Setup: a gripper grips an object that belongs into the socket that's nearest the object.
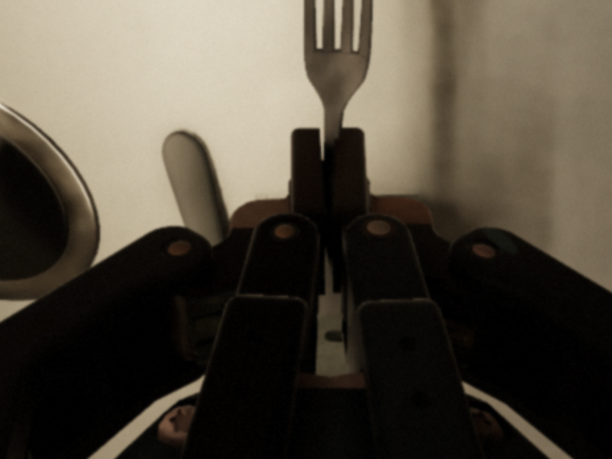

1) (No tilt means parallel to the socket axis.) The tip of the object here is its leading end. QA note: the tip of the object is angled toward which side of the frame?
Left
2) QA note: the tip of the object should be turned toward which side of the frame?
Right
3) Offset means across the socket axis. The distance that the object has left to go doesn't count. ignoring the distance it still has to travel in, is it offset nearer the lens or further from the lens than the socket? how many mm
nearer the lens, 3 mm
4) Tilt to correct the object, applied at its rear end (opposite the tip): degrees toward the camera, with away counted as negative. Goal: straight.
2.4°
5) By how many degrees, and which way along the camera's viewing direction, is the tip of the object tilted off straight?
2.4° toward the camera
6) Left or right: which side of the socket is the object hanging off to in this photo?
left
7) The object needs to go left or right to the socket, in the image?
Right
